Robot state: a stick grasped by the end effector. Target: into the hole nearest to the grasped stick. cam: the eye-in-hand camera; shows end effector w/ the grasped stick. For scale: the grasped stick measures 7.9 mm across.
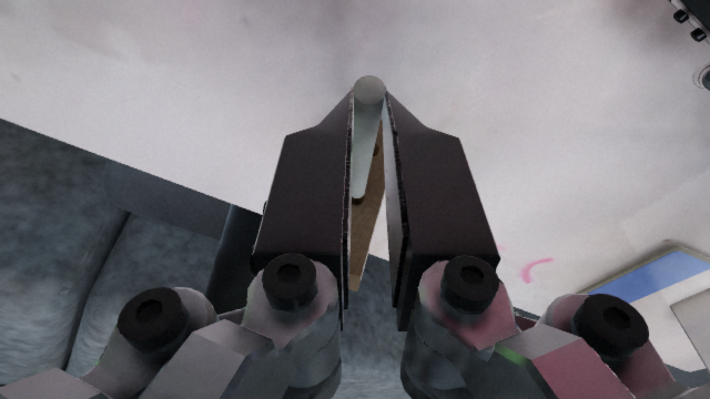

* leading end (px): (357, 191)
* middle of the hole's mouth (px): (355, 196)
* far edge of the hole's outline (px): (356, 188)
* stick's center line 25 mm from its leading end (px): (358, 178)
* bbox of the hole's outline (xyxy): [346, 188, 365, 204]
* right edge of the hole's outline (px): (365, 197)
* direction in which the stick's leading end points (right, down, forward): [-0.02, 0.21, 0.98]
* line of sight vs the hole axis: 28 deg
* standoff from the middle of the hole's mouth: 6 mm
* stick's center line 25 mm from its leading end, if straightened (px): (359, 164)
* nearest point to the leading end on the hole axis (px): (356, 190)

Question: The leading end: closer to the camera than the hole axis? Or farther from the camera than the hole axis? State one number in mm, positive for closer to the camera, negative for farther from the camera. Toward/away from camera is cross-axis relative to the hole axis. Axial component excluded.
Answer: 0

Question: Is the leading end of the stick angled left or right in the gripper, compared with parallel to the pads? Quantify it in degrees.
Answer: 1 deg left

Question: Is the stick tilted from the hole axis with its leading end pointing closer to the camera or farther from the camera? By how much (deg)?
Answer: 15 deg farther

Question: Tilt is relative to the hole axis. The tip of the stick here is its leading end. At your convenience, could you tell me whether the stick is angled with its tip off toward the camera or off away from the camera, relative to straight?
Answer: Away
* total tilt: 15 deg
